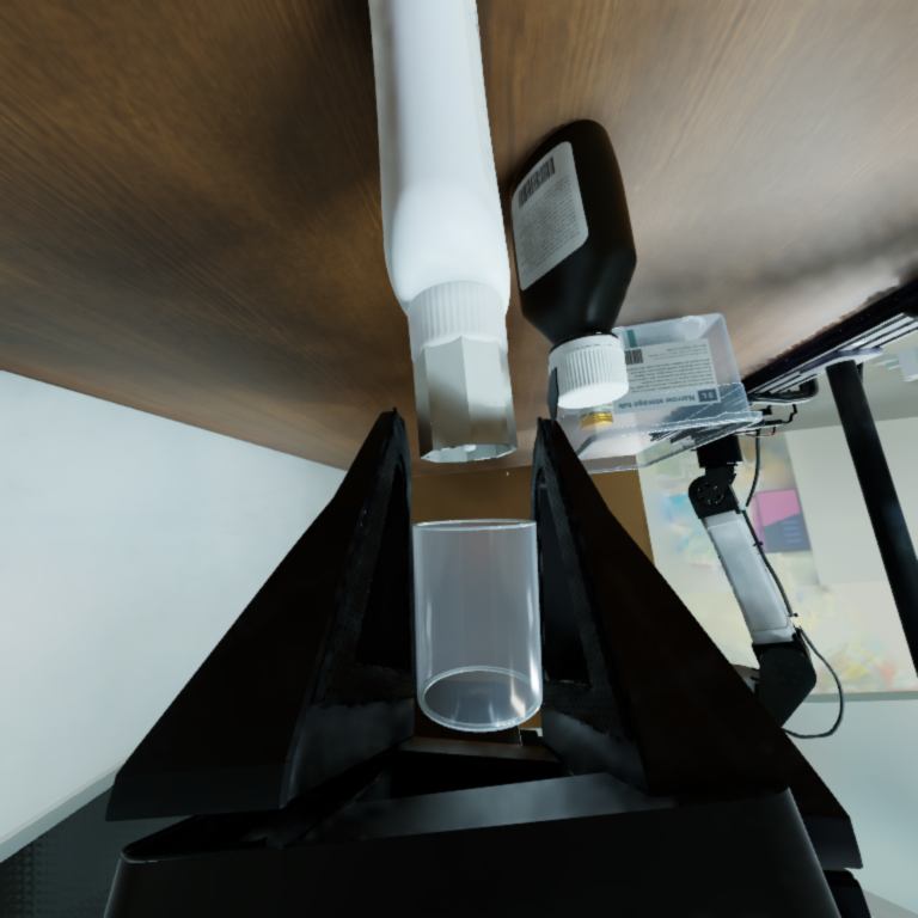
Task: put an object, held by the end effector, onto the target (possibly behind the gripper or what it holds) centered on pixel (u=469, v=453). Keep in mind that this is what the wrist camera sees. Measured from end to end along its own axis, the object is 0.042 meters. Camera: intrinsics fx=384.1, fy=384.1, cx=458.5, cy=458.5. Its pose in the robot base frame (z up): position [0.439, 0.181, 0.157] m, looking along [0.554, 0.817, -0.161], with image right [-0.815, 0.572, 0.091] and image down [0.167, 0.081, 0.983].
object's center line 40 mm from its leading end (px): (479, 689)

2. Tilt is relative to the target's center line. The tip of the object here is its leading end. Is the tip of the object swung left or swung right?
It's swung right.
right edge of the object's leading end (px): (535, 520)
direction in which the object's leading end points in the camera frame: [-0.03, -0.99, 0.11]

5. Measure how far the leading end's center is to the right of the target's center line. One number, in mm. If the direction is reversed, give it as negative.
-0.6

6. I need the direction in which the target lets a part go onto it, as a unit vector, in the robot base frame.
[0.00, 0.00, -1.00]

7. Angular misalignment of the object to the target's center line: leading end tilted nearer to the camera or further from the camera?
nearer

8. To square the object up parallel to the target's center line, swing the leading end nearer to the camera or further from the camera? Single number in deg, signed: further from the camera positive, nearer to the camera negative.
3
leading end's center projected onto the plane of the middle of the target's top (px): (467, 454)
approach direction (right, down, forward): [-0.09, -0.98, 0.16]

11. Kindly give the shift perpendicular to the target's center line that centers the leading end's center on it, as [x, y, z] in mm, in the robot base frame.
[-0.5, 0.4, 0.0]
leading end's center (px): (473, 522)
